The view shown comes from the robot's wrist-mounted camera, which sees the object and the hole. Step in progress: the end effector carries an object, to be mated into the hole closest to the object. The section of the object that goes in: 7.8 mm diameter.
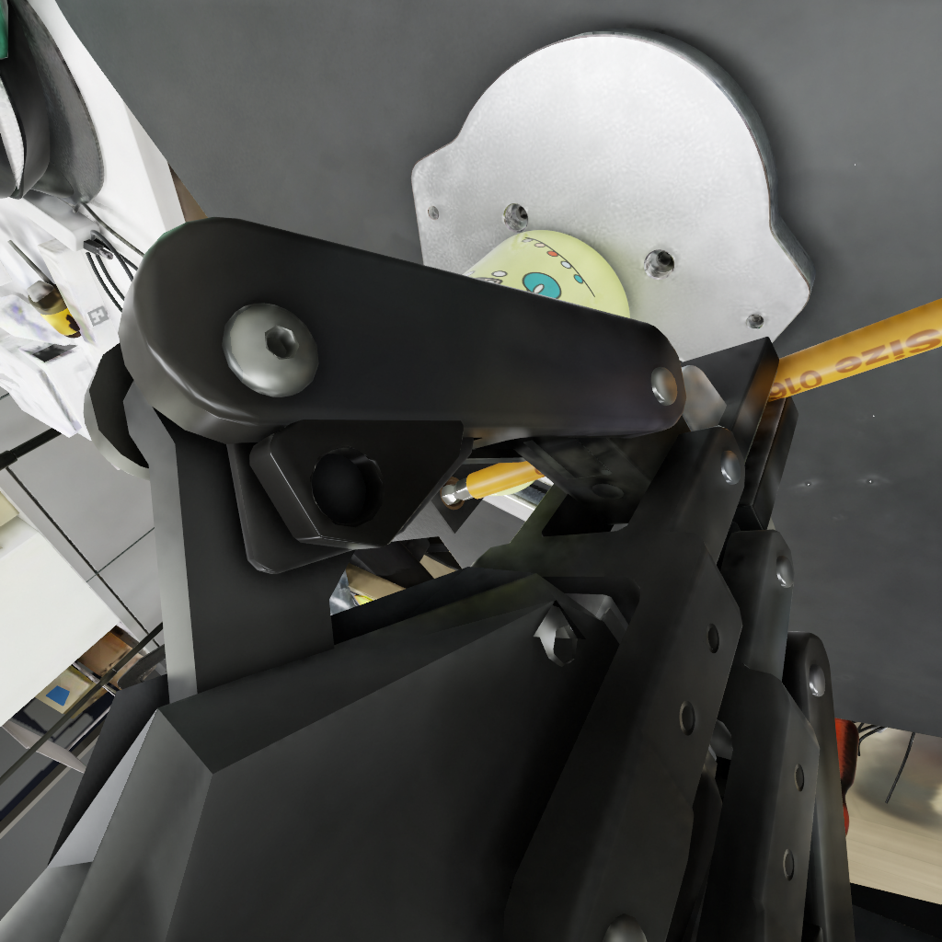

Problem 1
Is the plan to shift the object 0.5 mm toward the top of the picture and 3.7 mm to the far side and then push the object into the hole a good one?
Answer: No. Swing the object's rear end 7° toward the bottom of the picture and 9° to the near side, pivoting on its leading end. Then make that move, and push it straight in.
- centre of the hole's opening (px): [453, 493]
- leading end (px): [446, 496]
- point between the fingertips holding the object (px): [731, 388]
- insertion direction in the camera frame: [-0.67, 0.16, 0.73]
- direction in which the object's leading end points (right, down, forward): [-0.74, 0.28, 0.61]
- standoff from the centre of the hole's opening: 0.9 mm
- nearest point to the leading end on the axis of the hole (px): [454, 492]
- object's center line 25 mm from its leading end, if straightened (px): [504, 484]
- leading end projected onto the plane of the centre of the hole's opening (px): [444, 496]
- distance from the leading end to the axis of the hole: 3.8 mm
